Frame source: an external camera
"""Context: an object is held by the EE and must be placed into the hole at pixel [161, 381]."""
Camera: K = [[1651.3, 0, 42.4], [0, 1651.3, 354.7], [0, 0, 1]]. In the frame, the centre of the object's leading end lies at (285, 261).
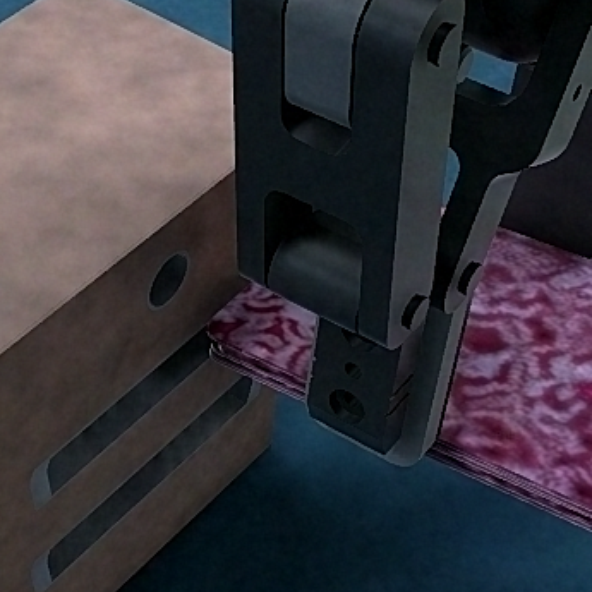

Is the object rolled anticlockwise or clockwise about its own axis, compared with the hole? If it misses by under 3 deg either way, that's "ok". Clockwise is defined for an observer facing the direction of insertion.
ok
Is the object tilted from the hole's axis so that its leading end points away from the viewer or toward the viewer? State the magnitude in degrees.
3 deg away
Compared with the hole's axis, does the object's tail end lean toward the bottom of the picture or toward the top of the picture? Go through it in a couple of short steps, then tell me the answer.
Leading end at (285, 261)
50 mm back along its center line: (529, 359)
If it were straight, that would be at (516, 390)
The difference has a component of 32.6 px toward the top of the picture
At about 5.75 px/mm, that's 32.6 / 5.75 = 5.7 mm
Its tail end leans asin(5.7 / 50) = 7° that way, so its leading end points toward the bottom of the picture
So: Up
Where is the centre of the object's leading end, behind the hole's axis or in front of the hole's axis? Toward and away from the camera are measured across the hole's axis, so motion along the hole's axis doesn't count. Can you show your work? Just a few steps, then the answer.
Leading end at (285, 261), hole at (161, 381)
Gap along the axis ≈ 4.0 mm
Pushed straight in, it lands at (268, 251)
Its miss has a component of 24.8 px away from the viewer
Scale that way ≈ 2.11 px/mm
Offset = 24.8 / 2.11 = 11.8 mm
So: Behind
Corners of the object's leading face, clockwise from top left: (201, 327), (361, 178), (359, 202), (201, 352)
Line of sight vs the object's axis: 66 deg
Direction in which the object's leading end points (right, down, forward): [-0.78, -0.37, 0.51]
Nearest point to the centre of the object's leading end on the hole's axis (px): (178, 392)
